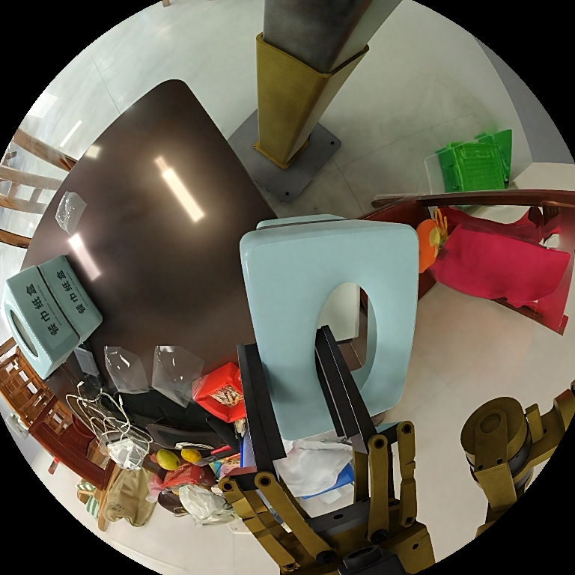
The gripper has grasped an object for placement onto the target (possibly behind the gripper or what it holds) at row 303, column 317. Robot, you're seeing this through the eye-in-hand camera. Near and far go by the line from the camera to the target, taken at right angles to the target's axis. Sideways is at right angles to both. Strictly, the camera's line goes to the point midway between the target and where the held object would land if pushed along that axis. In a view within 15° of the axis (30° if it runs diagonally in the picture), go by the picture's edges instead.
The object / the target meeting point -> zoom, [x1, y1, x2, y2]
[170, 160, 440, 430]
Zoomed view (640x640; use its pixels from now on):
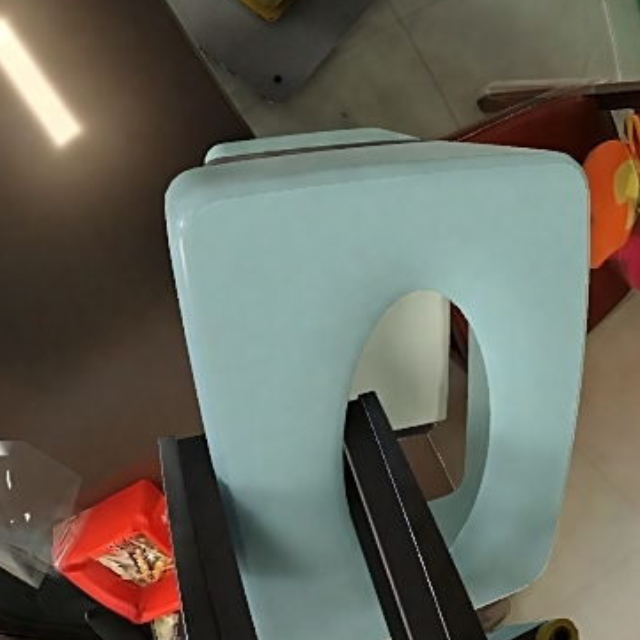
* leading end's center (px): (346, 366)
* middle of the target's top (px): (349, 339)
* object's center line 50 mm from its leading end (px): (398, 428)
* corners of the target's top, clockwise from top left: (220, 233), (450, 205), (447, 420), (255, 456)
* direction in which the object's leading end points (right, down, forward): [-0.19, -0.25, 0.95]
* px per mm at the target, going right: 2.4
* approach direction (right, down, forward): [-0.11, -0.33, 0.94]
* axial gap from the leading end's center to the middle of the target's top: 19 mm
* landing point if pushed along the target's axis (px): (335, 346)
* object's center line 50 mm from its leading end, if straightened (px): (384, 440)
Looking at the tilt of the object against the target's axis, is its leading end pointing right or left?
left
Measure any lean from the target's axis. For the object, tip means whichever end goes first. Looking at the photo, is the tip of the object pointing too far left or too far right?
It's pointing too far left.
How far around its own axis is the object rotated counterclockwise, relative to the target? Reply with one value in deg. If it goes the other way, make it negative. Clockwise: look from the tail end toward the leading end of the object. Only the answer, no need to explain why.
0
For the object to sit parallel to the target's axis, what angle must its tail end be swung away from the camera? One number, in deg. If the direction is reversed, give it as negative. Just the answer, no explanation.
1
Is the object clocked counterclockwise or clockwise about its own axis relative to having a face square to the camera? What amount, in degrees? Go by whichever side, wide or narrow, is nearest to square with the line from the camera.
clockwise, 32°
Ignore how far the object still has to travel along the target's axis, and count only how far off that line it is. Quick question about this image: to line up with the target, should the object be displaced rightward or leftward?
It should be displaced rightward.
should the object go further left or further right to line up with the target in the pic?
further right
